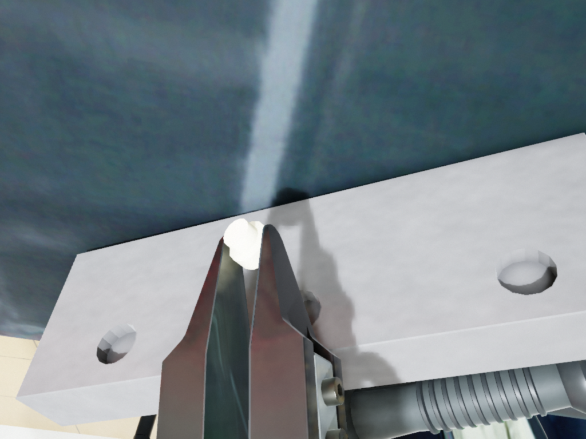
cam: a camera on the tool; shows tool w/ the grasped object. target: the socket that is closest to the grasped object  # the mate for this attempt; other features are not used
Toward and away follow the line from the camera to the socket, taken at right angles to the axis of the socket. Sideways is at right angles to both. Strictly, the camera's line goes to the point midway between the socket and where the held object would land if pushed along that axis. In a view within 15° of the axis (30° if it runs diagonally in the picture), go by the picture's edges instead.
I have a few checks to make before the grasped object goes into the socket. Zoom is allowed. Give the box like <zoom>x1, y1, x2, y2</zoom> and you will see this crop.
<zoom>180, 200, 390, 410</zoom>
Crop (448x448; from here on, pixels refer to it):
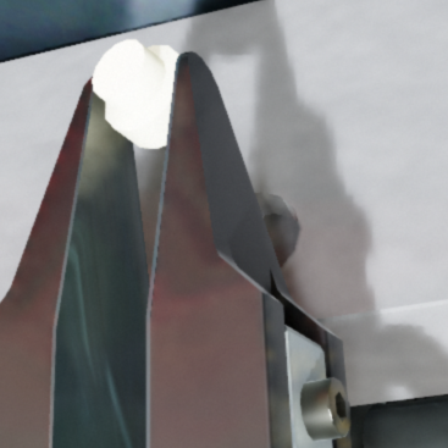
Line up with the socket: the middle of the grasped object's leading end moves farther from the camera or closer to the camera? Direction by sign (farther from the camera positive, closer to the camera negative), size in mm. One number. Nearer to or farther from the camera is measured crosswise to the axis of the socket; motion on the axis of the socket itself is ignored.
5
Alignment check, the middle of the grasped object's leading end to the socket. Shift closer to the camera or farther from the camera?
farther
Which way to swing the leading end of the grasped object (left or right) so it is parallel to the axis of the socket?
left
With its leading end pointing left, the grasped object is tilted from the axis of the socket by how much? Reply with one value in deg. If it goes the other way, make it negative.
-15
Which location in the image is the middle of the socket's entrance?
(248, 237)
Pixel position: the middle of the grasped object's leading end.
(169, 108)
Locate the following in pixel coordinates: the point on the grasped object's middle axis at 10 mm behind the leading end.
(118, 68)
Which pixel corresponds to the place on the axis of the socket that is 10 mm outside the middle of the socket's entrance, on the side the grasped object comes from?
(224, 199)
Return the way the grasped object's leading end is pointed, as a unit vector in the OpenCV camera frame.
[0.57, 0.52, 0.64]
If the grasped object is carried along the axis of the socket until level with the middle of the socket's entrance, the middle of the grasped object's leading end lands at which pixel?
(265, 258)
